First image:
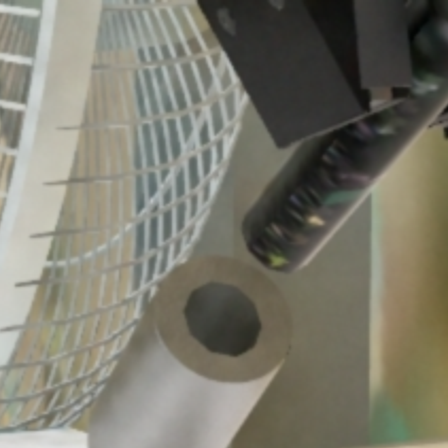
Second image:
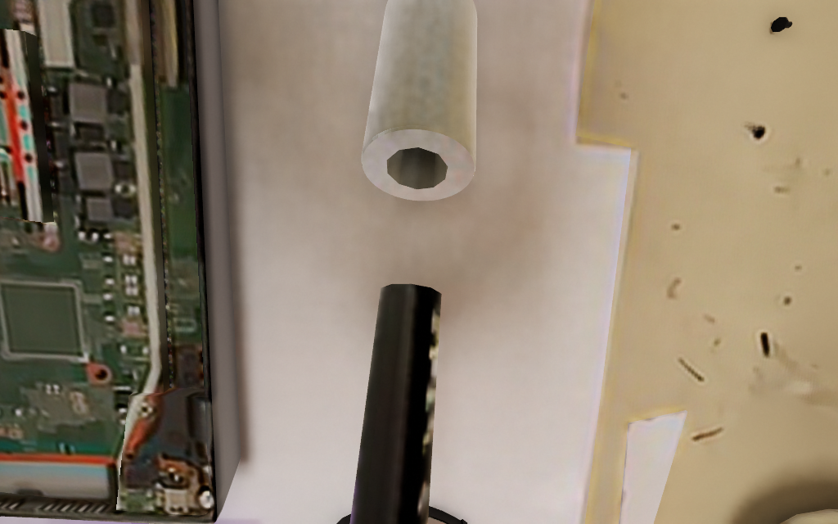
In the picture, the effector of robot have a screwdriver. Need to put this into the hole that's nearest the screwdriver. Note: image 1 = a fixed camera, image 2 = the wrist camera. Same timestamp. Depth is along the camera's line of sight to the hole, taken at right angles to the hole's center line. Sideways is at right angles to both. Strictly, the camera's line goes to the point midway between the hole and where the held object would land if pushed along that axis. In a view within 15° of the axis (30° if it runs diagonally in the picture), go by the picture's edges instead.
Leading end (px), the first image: (276, 237)
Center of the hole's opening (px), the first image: (224, 318)
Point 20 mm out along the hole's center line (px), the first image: (265, 249)
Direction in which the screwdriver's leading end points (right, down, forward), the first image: [-0.24, 0.32, 0.92]
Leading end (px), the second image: (412, 291)
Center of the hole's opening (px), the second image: (418, 170)
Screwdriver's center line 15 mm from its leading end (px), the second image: (402, 395)
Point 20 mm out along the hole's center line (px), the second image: (409, 274)
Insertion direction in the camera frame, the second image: [0.07, -0.92, 0.39]
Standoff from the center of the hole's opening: 22.9 mm
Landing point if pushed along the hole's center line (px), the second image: (421, 169)
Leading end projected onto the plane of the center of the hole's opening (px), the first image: (228, 316)

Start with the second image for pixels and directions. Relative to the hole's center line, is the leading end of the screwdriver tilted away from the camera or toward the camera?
Toward

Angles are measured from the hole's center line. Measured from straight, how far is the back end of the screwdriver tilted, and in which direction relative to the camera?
7°, away from the camera

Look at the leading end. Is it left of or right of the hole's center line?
Right

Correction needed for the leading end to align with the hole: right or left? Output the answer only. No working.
Left

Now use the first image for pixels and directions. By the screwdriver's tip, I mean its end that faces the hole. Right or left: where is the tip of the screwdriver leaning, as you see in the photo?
left

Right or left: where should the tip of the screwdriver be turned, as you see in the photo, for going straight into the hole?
right

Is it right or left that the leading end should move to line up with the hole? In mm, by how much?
0.4 mm left

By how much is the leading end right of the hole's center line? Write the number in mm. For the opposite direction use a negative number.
0.4
